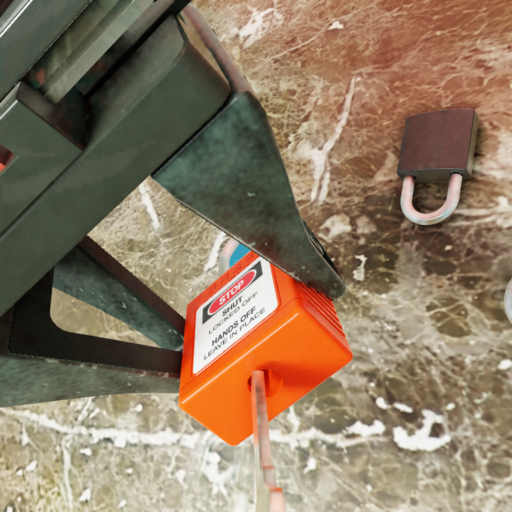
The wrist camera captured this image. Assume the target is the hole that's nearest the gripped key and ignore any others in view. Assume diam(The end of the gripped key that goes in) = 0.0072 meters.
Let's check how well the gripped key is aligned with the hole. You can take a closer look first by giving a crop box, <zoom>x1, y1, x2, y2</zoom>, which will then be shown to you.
<zoom>160, 290, 370, 500</zoom>
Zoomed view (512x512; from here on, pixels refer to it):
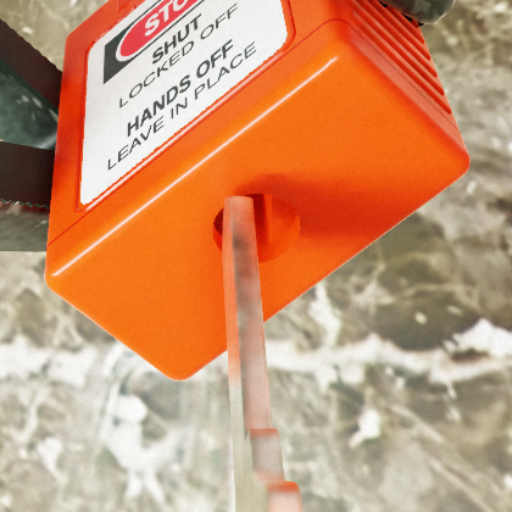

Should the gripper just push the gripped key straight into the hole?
Not yet. Tilt the gripped key's tail end 4° toward the camera, pivoting on its leading end. Move the gripped key 1.7 mm right and 3.8 mm away from the camera. Then push it straight in.
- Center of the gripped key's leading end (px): (235, 205)
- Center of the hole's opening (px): (256, 228)
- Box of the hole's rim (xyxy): [212, 193, 300, 263]
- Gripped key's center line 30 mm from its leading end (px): (255, 487)
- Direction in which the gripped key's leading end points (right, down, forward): [-0.05, -0.50, 0.87]
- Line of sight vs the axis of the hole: 40°
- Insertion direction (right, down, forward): [-0.07, -0.44, 0.90]
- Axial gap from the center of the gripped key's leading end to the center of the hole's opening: 1.0 mm
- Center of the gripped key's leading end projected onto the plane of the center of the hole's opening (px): (234, 199)
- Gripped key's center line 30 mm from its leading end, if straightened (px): (266, 467)
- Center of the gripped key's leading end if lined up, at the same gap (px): (257, 235)
